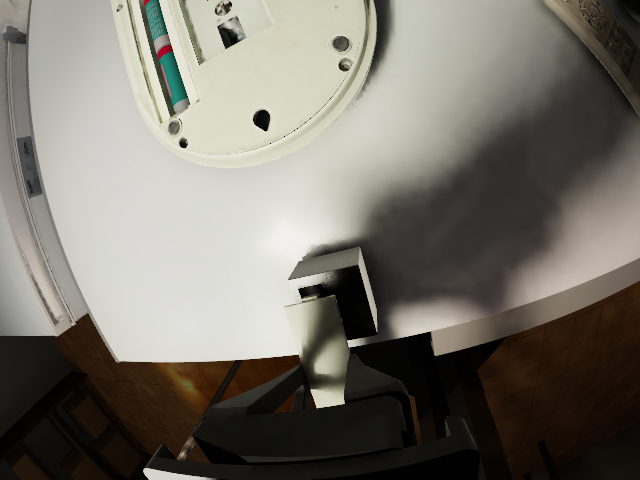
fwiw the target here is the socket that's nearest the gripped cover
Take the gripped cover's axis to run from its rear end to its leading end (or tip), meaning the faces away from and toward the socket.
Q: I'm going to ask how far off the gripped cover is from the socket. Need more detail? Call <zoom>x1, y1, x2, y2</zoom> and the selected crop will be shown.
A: <zoom>270, 250, 370, 350</zoom>
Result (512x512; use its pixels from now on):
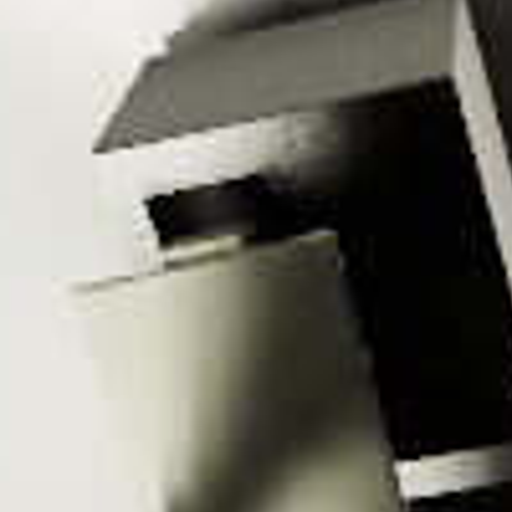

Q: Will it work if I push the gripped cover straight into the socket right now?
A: No. Swing the gripped cover's rear end 13 degrees farther from the camera, pivoting on its leading end. Then guide it straight in.
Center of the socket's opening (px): [216, 223]
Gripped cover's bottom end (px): [216, 242]
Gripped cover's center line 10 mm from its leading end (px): [205, 268]
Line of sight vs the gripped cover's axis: 18 degrees
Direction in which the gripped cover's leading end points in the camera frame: [0.10, -0.09, 0.99]
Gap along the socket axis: 1 mm
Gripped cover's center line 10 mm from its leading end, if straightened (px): [200, 286]
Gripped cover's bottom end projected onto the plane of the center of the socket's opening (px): [218, 238]
